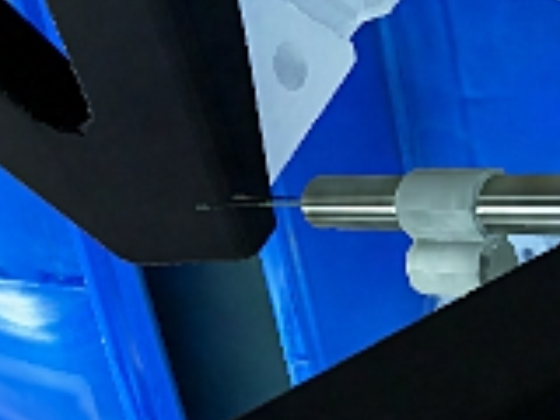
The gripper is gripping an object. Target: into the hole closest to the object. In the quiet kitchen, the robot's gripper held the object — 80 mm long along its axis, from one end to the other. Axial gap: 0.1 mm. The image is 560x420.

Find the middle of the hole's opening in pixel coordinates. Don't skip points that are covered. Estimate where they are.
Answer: (287, 66)
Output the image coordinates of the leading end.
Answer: (207, 201)
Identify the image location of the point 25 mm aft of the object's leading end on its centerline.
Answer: (494, 205)
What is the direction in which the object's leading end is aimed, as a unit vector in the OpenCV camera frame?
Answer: [-0.61, -0.06, 0.79]
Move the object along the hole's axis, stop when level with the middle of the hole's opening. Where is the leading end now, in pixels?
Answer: (205, 201)
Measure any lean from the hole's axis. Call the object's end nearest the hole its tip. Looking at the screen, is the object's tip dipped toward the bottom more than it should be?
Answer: No
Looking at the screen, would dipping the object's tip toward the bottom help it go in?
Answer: Yes
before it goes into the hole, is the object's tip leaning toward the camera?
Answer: no
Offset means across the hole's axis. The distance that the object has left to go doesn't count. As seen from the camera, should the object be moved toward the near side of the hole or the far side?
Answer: far
